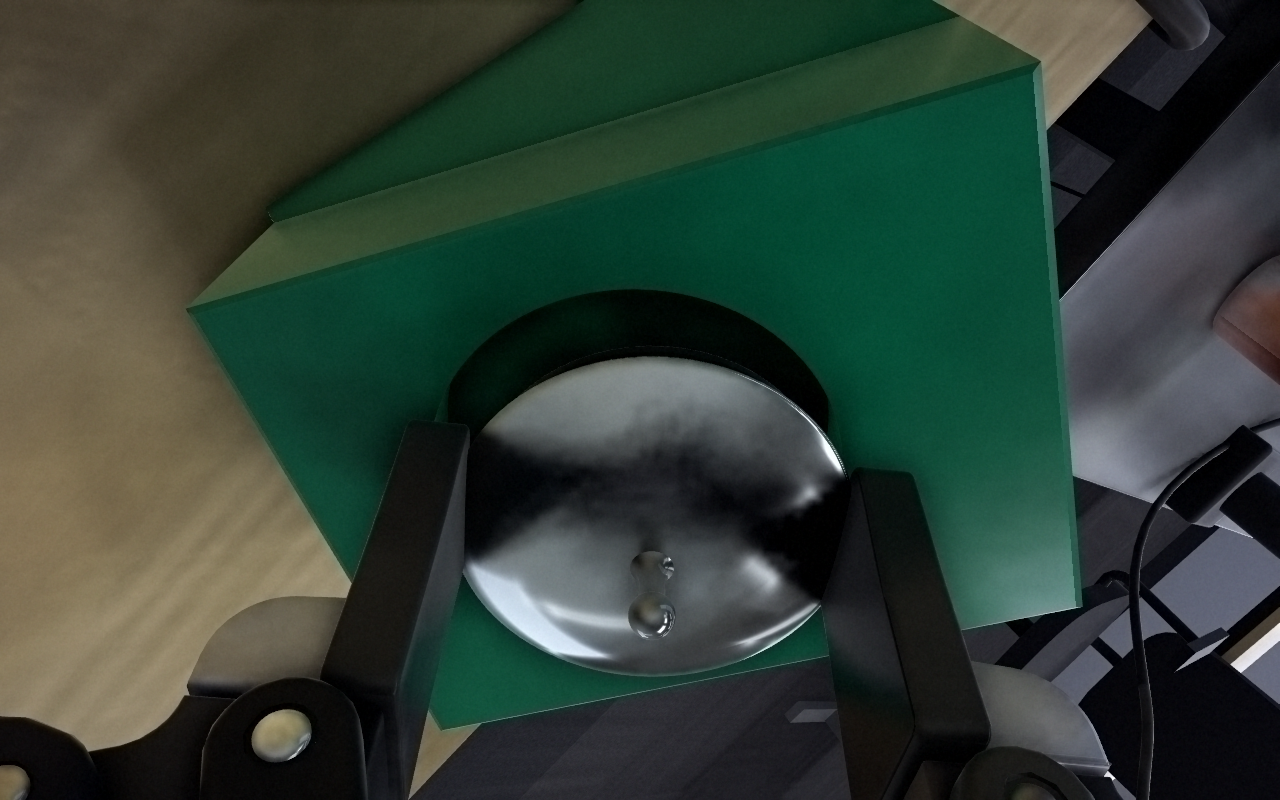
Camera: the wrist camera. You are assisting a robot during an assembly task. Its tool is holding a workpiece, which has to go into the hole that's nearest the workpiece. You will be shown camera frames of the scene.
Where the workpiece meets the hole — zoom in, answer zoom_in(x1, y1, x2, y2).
zoom_in(410, 80, 1130, 800)
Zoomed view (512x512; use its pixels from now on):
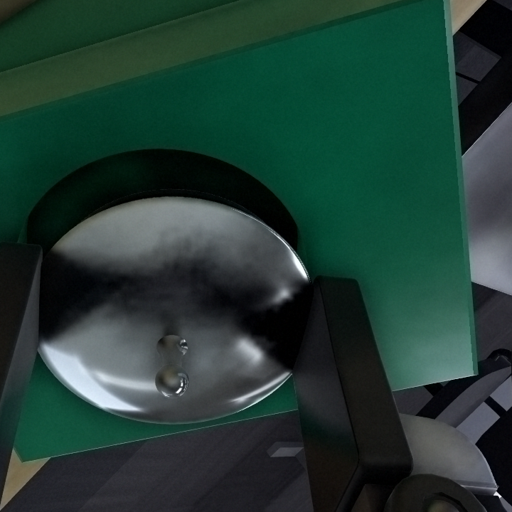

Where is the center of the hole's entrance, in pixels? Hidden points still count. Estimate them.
(160, 283)

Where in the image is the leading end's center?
(172, 296)

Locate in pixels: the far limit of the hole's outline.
(158, 389)

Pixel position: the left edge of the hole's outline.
(14, 279)

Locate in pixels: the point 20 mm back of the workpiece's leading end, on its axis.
(171, 372)

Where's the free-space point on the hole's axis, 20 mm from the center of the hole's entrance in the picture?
(157, 356)

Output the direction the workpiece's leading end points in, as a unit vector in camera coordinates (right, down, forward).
[0.01, -0.52, 0.85]

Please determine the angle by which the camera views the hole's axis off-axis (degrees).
36°

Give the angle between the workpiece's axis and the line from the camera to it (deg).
37°

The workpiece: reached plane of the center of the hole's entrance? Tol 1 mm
yes

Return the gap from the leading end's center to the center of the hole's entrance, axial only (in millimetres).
0.6 mm

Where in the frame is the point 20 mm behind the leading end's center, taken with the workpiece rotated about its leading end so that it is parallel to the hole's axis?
(171, 372)

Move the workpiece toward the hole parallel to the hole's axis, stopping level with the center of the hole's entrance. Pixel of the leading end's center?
(172, 295)

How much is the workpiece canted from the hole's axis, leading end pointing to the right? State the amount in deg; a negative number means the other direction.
0

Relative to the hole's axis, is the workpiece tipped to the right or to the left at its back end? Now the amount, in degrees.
0°

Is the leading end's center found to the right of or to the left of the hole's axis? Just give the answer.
right

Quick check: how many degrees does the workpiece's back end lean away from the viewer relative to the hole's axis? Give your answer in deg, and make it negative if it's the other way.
0

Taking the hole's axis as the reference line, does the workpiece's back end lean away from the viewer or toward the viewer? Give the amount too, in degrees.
0°

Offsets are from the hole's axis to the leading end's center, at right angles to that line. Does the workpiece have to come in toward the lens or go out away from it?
in

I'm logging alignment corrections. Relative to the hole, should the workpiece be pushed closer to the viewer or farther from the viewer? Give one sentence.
It should be pushed closer to the viewer.
